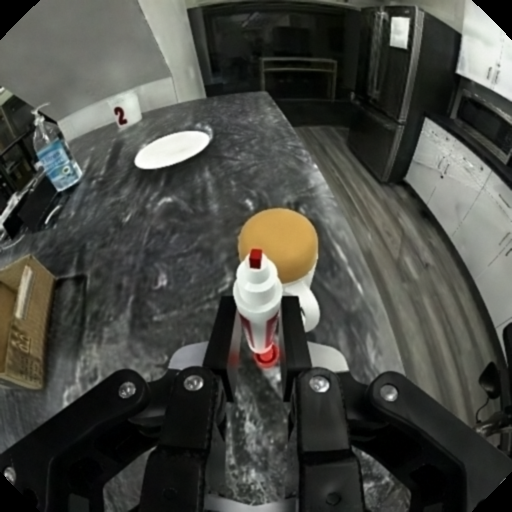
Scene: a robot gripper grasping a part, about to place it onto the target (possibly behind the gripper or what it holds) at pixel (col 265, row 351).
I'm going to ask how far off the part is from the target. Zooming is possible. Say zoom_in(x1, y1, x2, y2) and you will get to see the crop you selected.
zoom_in(200, 290, 300, 390)
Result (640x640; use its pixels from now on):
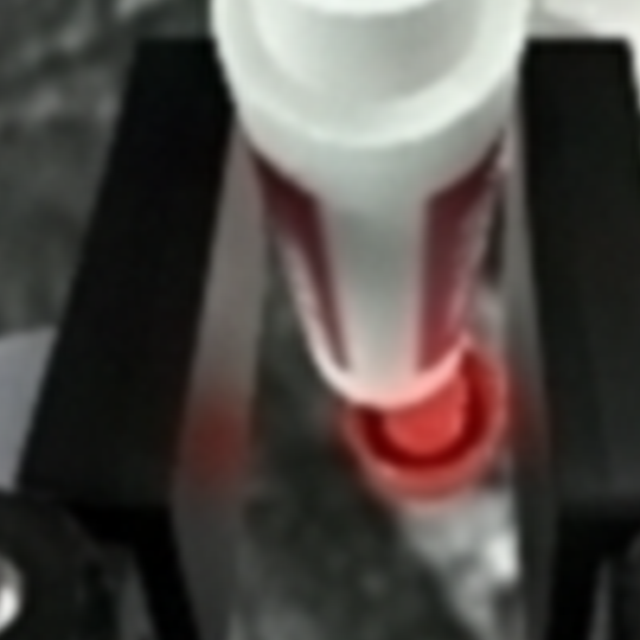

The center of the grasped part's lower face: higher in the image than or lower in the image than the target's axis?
Higher

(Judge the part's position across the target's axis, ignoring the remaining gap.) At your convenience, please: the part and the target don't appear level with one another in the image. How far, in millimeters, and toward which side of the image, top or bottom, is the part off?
Toward the top, 6.3 mm

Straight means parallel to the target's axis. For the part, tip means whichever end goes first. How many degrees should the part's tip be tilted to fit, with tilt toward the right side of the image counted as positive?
2°

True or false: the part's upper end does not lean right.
false

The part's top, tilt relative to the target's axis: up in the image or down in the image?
Down

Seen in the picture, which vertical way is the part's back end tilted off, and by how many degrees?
Down, 4°

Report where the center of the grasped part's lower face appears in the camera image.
(387, 334)

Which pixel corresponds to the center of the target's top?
(420, 391)

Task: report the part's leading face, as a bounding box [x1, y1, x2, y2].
[311, 261, 464, 408]

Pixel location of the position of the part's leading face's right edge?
(464, 332)

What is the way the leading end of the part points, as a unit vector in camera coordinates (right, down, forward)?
[0.03, 0.54, 0.84]

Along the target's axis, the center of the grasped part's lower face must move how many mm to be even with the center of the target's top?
Can't tell exactly when looking along the axis: about 0 to 13 mm. A look from the side would settle it.

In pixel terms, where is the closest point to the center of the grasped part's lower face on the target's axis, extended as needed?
(420, 387)

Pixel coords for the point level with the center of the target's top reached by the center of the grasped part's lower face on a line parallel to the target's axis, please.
(388, 339)

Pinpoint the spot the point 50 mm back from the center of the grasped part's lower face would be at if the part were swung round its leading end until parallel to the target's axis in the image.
(360, 169)

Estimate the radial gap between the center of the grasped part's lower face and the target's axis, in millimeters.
7.2 mm
